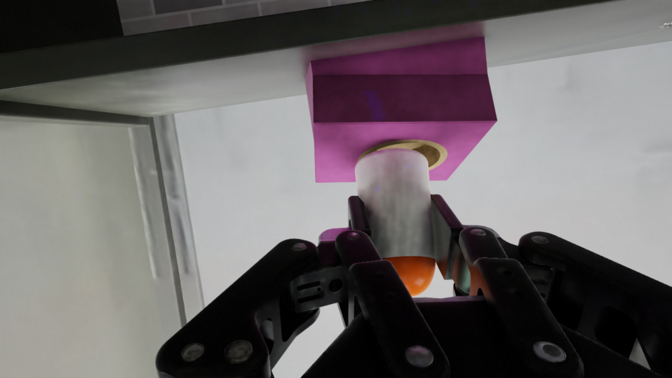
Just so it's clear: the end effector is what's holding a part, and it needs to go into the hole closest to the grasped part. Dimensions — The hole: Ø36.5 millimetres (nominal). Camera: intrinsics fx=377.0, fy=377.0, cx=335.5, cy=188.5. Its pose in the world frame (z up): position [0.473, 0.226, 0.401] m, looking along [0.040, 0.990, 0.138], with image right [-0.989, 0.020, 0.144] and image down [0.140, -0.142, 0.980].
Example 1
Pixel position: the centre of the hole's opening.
[401, 160]
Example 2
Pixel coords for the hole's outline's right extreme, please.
[440, 156]
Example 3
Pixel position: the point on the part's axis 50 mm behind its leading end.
[400, 271]
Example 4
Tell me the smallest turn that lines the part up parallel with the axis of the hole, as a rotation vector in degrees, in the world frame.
[-1, 0, 0]
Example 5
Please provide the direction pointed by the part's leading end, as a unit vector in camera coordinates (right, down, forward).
[-0.03, -0.93, 0.36]
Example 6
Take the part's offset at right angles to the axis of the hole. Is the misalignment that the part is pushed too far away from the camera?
No
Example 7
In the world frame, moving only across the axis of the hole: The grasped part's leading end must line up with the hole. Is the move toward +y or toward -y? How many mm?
+y, 6.2 mm
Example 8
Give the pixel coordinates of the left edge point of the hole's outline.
[364, 164]
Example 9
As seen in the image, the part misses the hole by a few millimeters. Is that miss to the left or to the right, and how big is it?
To the left, 5.2 mm
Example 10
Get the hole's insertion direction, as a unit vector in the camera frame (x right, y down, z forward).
[-0.03, -0.94, 0.35]
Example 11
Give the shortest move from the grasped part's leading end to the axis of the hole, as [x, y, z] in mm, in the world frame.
[-6.0, 6.2, 3.9]
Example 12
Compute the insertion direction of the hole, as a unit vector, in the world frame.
[-0.08, 0.48, -0.88]
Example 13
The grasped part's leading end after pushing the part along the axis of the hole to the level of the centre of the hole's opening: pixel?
[389, 154]
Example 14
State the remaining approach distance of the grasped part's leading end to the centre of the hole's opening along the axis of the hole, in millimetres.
3.8 mm
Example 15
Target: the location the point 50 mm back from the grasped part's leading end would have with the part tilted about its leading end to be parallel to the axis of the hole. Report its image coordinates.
[400, 271]
